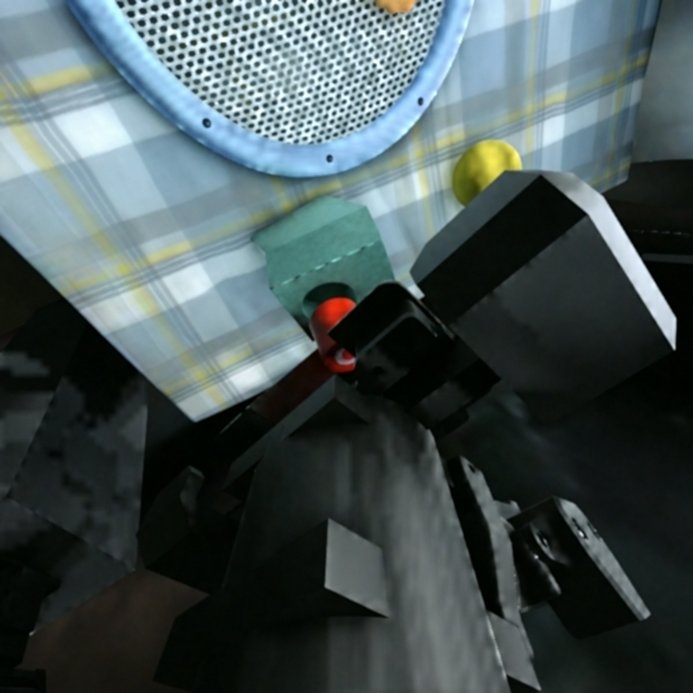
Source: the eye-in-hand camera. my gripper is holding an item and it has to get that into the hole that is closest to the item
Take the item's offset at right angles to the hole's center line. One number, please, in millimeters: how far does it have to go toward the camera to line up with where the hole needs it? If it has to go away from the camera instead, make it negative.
+4.4 mm
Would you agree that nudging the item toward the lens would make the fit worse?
No
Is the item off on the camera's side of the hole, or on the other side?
the other side
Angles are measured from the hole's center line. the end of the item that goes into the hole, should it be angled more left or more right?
right
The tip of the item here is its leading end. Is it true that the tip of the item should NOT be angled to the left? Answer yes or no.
yes
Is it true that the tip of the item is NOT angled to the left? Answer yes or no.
no
